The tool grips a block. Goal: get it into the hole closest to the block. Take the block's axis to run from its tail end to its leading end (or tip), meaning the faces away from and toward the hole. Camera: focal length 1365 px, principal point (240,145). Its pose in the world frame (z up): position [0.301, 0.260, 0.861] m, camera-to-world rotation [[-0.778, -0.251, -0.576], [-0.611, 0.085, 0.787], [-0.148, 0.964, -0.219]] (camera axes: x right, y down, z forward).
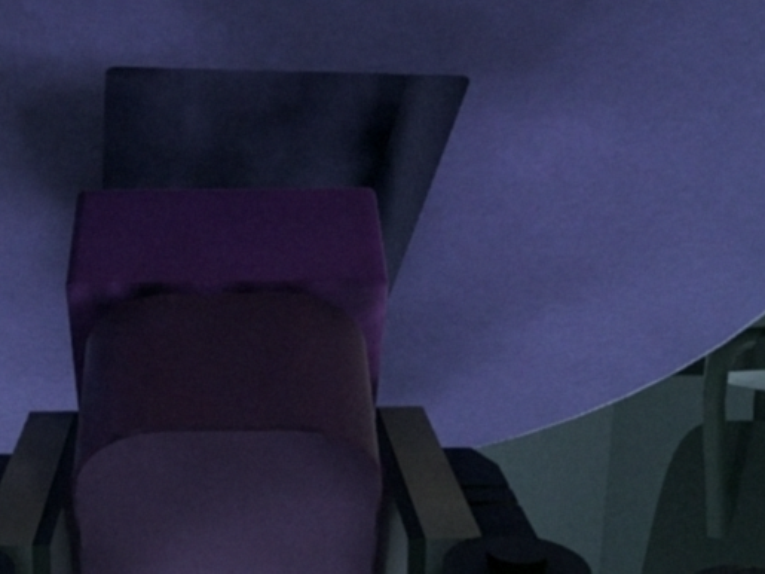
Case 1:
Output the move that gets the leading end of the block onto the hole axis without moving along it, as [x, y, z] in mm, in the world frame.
[4.1, -10.4, -5.3]
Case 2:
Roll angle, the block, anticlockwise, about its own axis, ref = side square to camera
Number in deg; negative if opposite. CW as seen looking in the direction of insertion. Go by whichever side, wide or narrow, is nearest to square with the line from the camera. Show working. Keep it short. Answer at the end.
Across its leading end, its midline runs from (93,388) to (357,387)
Square to the camera, that would run from (94,389) to (358,386)
So it's rolled about 0°
Answer: 0
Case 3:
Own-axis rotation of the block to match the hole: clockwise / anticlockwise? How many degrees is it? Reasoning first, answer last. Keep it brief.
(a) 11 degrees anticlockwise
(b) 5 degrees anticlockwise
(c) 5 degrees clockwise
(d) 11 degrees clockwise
Across its leading end, its midline runs from (93,388) to (357,387)
Matched to the hole, that would run from (93,381) to (356,394)
So it's rolled about 5° anticlockwise
Answer: c
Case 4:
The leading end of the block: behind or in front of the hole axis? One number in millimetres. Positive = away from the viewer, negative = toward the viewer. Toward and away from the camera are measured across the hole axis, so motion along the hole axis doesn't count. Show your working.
Leading end at (226,387), hole at (254,250)
Gap along the axis ≈ 11.9 mm
Pushed straight in, it lands at (222,300)
Its miss has a component of 48.5 px away from the viewer
Scale that way ≈ 4.18 px/mm
Offset = 48.5 / 4.18 = 11.6 mm
Answer: 11.6
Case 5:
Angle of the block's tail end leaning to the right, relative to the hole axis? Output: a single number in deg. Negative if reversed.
-1
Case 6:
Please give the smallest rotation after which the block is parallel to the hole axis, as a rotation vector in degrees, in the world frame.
[-12, -11, -4]
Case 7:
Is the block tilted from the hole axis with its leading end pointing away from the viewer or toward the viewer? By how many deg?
17 degrees away
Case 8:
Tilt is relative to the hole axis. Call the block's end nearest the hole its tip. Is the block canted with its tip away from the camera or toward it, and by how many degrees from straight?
Tip away from the camera, 17°
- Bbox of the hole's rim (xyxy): [95, 65, 472, 379]
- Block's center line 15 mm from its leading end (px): (227,489)
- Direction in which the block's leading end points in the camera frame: [-0.01, -0.61, 0.79]
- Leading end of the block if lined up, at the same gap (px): (259,340)
